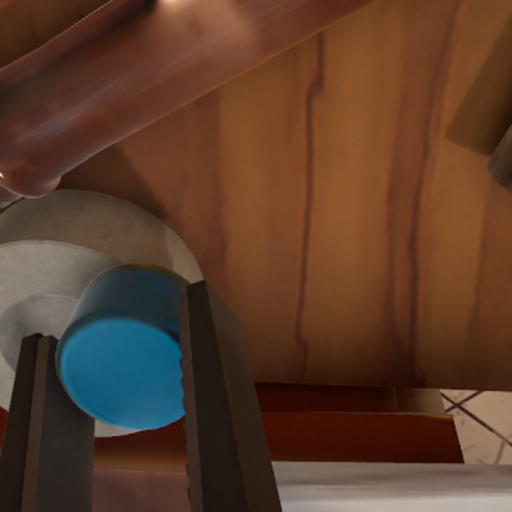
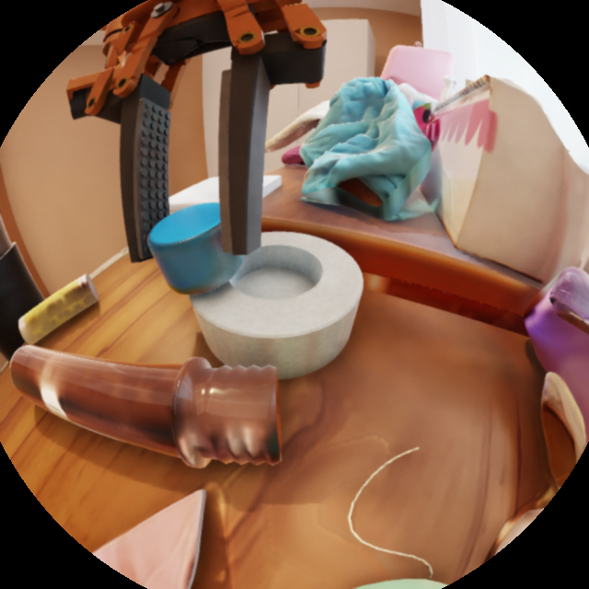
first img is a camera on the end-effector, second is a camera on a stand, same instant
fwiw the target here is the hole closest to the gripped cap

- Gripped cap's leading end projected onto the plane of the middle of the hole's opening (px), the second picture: [205, 272]
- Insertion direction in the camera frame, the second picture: [-0.02, 0.76, 0.65]
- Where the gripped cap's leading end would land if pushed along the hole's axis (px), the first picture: [147, 311]
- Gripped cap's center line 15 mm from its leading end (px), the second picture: [192, 233]
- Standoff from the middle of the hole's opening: 0.003 m
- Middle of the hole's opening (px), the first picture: [64, 350]
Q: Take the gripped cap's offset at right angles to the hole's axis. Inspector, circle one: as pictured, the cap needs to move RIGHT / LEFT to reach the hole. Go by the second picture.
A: Right
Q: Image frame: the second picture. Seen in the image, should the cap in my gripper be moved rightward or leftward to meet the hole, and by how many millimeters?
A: Rightward, 28 mm
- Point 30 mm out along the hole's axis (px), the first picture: [22, 444]
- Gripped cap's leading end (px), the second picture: [203, 266]
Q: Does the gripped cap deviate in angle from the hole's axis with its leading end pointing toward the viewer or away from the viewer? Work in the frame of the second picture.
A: Away
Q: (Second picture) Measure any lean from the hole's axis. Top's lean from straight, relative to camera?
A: 4° toward the camera.
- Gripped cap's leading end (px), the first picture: [144, 319]
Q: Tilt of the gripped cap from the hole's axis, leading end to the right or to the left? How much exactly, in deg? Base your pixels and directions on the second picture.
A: 5° right
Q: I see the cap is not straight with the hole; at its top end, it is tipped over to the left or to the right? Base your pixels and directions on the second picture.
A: It is tipped to the left.
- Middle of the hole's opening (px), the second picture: [274, 267]
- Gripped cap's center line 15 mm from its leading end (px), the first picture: [131, 358]
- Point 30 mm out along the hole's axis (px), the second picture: [272, 192]
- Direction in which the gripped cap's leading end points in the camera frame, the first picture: [0.15, -0.42, 0.90]
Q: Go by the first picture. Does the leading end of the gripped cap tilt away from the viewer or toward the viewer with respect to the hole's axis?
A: Away
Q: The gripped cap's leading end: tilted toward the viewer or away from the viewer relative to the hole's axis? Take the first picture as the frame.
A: Away
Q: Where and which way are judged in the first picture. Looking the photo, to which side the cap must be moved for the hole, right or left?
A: Left
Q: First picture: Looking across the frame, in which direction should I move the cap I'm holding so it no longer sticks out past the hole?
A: To the left.
